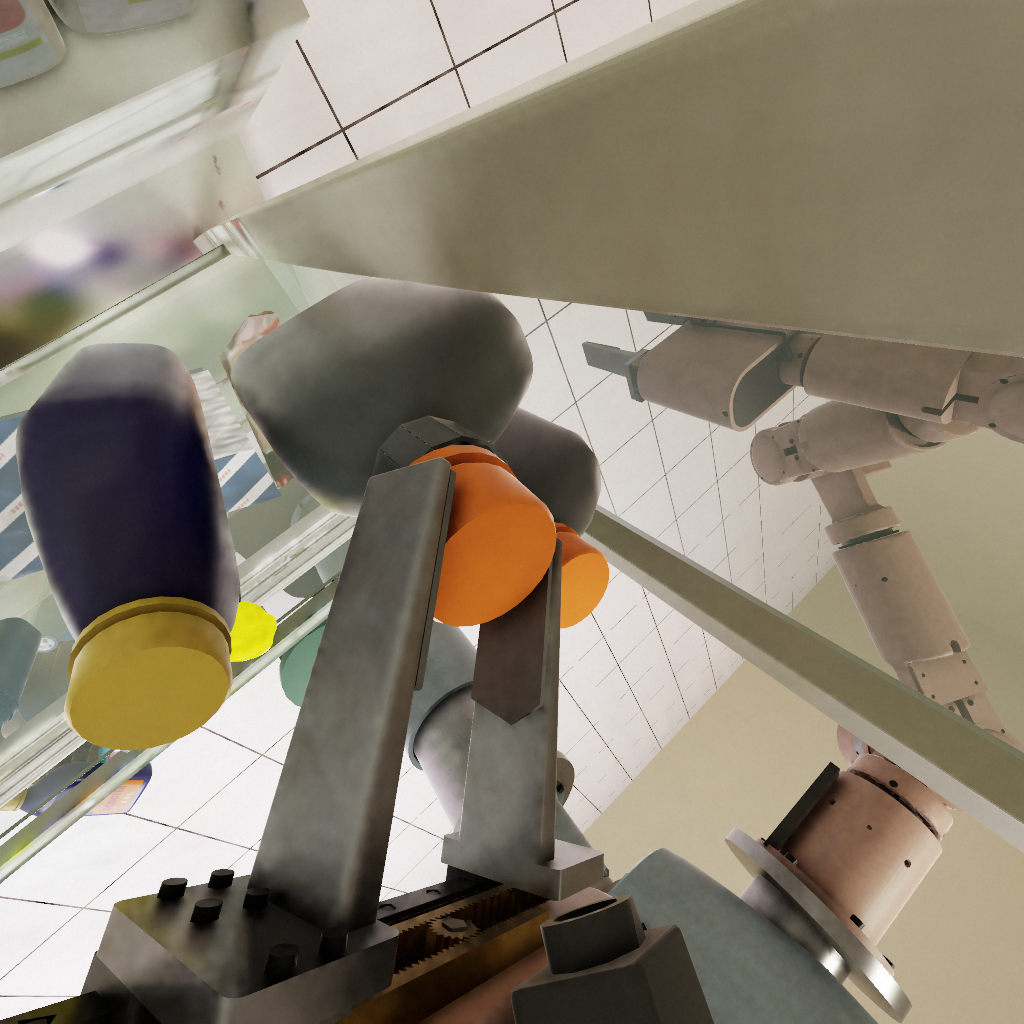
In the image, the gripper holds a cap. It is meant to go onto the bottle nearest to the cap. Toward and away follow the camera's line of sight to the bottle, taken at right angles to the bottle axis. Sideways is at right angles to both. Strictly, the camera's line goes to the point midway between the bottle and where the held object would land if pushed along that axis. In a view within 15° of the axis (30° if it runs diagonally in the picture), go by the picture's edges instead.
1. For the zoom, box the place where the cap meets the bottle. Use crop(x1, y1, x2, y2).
crop(290, 360, 540, 610)
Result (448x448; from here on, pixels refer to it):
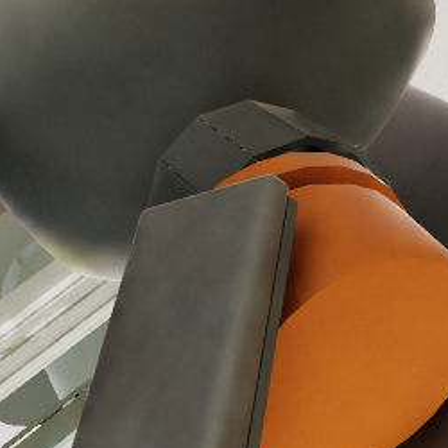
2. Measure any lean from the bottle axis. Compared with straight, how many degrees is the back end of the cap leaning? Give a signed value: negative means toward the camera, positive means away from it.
+6°
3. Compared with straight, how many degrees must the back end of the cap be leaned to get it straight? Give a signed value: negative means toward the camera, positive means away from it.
-6°
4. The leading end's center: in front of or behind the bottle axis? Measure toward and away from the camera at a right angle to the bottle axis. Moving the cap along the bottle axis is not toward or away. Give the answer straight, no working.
In front
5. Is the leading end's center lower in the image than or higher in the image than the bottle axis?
Lower
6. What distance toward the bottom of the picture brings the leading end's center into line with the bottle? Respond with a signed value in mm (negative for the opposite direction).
-6
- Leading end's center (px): (283, 274)
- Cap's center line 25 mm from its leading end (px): (356, 361)
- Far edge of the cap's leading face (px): (353, 330)
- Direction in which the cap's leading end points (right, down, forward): [-0.53, -0.52, 0.67]
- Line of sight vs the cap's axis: 43 degrees
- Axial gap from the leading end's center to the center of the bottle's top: 5 mm
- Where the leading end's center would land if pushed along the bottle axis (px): (270, 262)
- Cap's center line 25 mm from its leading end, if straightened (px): (358, 341)
